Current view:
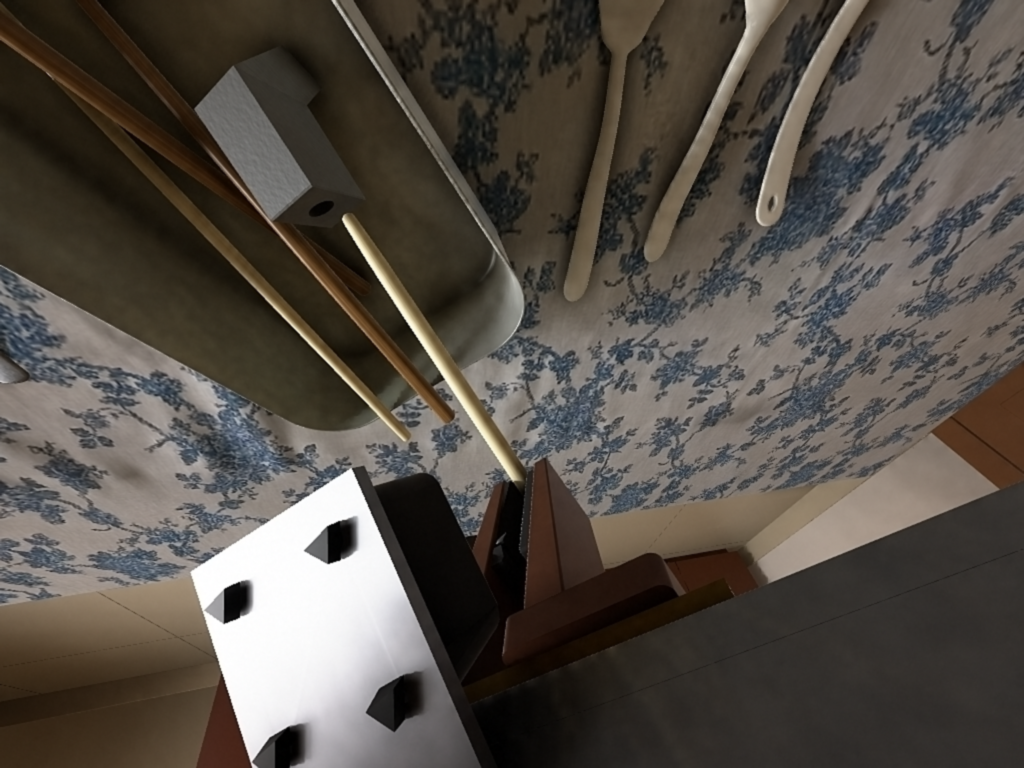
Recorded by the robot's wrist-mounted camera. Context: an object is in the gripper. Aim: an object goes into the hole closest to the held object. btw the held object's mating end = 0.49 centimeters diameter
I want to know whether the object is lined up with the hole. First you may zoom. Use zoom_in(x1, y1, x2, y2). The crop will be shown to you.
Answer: zoom_in(260, 120, 410, 270)
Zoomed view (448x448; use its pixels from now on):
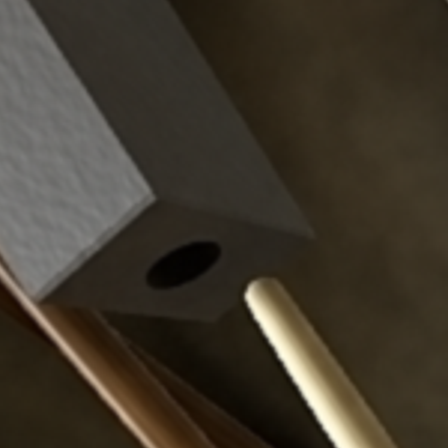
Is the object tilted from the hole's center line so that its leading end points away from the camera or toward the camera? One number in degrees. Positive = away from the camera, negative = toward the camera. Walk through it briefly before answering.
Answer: If it were straight, the object would be seen about 70° from end-on
It's seen about 64° from end-on
Its tail end leans 70 - 64 = 6° toward the camera, so its leading end points away from the camera
Final answer: 6
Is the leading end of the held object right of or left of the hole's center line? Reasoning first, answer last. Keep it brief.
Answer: Leading end at (259,286), hole at (183,265)
Gap along the axis ≈ 4.9 mm
Pushed straight in, it lands at (230,241)
Its miss has a component of 52.0 px right
Scale that way ≈ 10.25 px/mm
Offset = 52.0 / 10.25 = 5.1 mm
Final answer: right
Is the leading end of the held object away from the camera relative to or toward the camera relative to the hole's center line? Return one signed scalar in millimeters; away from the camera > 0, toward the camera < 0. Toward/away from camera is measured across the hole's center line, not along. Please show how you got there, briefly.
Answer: Leading end at (259,286), hole at (183,265)
Gap along the axis ≈ 4.9 mm
Pushed straight in, it lands at (230,241)
Its miss has a component of 0.5 px away from the camera
Scale that way ≈ 4.45 px/mm
Offset = 0.5 / 4.45 = 0.1 mm
Final answer: 0.1
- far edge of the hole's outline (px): (194,279)
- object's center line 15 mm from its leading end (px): (344,415)
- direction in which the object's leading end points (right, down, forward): [-0.55, -0.83, -0.07]
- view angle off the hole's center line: 68 deg
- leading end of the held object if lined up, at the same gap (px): (213,310)
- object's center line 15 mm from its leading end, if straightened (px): (346,420)
